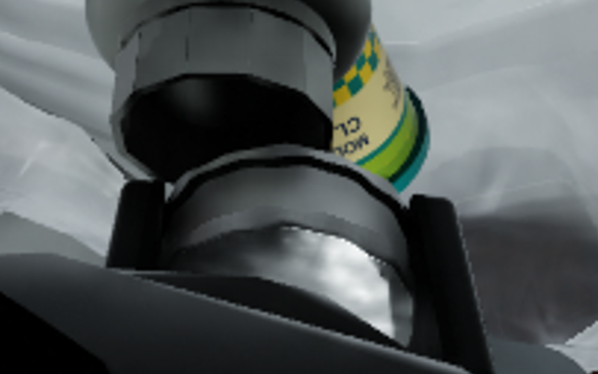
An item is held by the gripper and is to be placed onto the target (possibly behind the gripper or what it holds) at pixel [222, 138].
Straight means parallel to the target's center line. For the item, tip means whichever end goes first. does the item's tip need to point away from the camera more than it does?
no

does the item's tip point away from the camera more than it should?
yes

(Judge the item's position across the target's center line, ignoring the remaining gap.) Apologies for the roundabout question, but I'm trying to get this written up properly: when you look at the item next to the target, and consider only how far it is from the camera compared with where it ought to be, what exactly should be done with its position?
Move it closer to the camera

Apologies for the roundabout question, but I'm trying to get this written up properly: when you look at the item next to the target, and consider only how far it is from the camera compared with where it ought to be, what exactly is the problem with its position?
It's too far from the camera

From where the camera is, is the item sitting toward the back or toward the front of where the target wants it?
back

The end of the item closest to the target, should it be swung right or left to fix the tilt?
It should be swung left.

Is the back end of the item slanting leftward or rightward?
It slants leftward.

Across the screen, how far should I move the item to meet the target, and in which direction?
9.8 mm to the left
